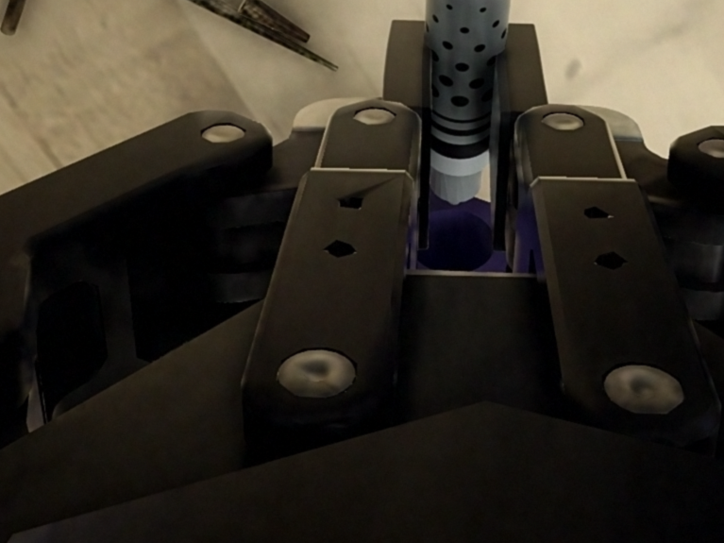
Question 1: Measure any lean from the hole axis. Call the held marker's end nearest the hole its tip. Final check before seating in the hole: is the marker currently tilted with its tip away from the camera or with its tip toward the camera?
It is tilted with its tip 10.5° away from the camera.
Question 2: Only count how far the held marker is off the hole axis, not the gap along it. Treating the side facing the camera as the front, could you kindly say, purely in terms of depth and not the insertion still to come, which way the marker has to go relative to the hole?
Toward the front
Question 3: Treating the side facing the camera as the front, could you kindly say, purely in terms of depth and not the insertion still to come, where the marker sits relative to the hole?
Behind it
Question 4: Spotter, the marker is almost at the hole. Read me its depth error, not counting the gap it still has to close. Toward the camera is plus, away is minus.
-7.7 mm
